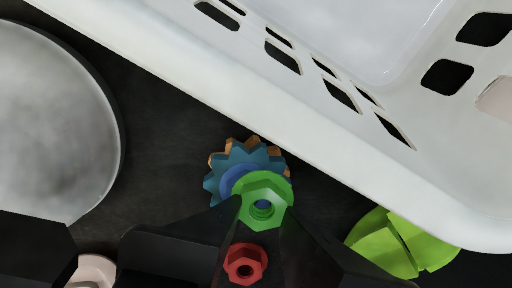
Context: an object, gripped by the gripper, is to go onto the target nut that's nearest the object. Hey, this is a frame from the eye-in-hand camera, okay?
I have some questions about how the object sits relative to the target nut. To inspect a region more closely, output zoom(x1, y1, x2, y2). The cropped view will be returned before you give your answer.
zoom(200, 130, 320, 250)
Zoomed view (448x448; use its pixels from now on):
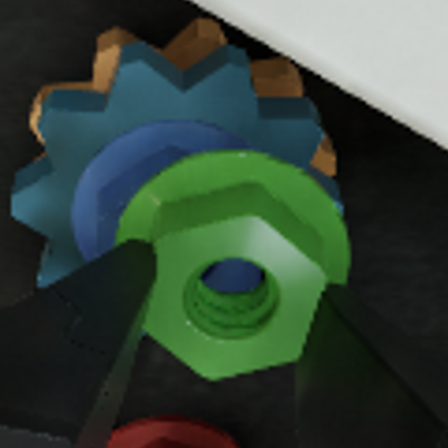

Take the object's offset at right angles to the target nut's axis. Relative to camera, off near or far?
Near

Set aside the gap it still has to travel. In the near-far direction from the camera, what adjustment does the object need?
Move it farther from the camera.

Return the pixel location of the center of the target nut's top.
(178, 255)

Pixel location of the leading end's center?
(231, 252)

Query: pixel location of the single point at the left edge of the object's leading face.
(114, 256)

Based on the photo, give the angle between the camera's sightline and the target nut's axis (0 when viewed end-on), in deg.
32

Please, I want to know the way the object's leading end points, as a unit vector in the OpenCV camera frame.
[0.02, -0.37, 0.93]

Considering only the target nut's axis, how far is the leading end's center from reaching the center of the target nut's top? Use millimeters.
6.3 mm

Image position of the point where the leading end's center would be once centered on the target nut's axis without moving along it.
(179, 278)

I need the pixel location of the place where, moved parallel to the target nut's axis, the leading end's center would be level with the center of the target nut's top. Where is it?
(229, 230)

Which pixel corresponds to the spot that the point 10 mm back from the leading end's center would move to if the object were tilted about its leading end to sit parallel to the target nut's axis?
(235, 291)
